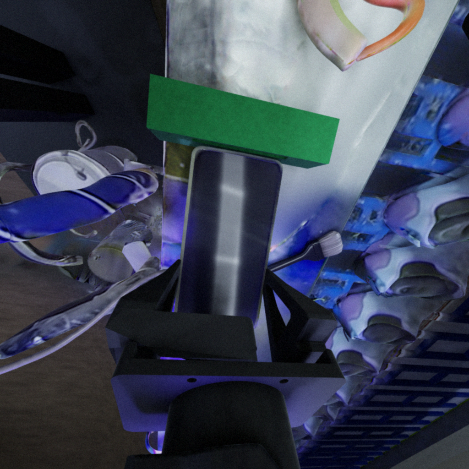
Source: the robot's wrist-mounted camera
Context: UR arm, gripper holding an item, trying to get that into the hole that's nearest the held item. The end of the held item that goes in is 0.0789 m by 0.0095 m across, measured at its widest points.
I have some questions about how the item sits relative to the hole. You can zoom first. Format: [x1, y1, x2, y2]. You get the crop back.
[100, 80, 390, 370]
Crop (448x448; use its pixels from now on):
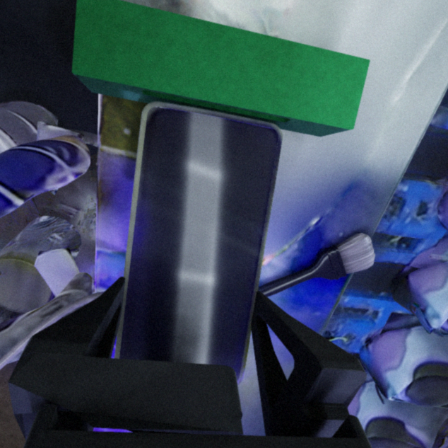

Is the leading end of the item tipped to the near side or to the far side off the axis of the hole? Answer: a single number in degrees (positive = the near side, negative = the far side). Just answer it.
-4

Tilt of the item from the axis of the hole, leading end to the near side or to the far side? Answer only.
Far side
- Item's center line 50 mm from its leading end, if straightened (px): (202, 202)

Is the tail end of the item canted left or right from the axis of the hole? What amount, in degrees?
Right, 1 degree

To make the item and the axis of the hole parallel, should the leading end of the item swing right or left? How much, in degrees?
Right, 1 degree
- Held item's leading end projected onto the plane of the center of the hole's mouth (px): (216, 109)
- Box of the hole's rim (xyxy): [141, 89, 291, 122]
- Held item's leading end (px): (216, 113)
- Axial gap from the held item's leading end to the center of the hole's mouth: 1.9 mm

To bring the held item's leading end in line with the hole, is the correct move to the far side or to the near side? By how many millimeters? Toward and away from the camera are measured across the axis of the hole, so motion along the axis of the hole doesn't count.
Unclear from this view: somewhere between 10.0 mm to the near side and 0.0 mm. I'd look again from closer, or from another side.
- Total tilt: 4 degrees
